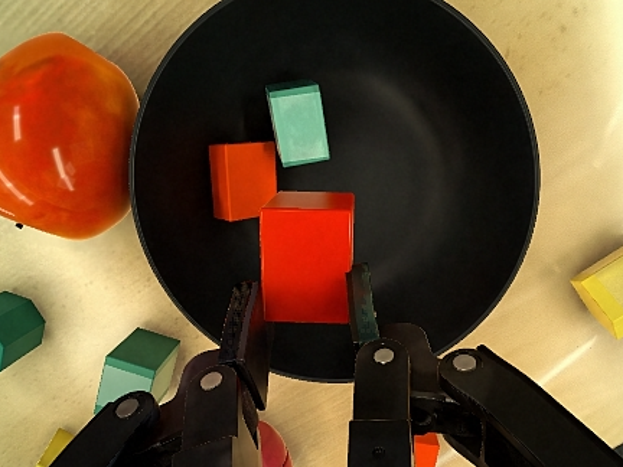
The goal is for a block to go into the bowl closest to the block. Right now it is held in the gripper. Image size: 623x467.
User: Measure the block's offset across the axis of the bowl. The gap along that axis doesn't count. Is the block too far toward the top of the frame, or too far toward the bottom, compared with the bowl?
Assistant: Too far toward the bottom
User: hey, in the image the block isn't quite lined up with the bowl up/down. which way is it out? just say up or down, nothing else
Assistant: down
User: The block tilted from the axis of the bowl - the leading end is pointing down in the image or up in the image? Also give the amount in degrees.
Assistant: Up, 0.7°
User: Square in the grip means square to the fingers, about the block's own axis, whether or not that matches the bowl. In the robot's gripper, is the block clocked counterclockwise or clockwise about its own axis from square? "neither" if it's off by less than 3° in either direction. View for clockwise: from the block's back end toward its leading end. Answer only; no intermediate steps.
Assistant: Clockwise
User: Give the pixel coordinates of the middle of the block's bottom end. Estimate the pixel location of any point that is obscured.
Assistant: (316, 240)
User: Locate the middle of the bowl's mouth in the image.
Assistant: (333, 199)
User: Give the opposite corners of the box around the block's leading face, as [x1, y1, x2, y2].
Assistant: [278, 190, 354, 287]
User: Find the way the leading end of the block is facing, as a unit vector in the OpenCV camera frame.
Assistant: [0.01, -0.30, 0.95]
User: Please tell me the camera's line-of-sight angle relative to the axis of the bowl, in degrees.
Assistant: 8.8°
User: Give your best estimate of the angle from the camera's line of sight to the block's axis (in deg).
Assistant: 14.2°
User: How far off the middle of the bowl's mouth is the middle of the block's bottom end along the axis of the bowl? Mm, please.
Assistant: Unclear from nearly end-on: about 8 to 30 mm. A look from the side would help.
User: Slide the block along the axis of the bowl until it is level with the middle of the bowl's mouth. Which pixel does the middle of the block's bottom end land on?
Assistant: (321, 226)
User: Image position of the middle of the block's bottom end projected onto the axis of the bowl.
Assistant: (329, 210)
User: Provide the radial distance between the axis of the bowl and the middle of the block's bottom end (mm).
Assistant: 12.2 mm
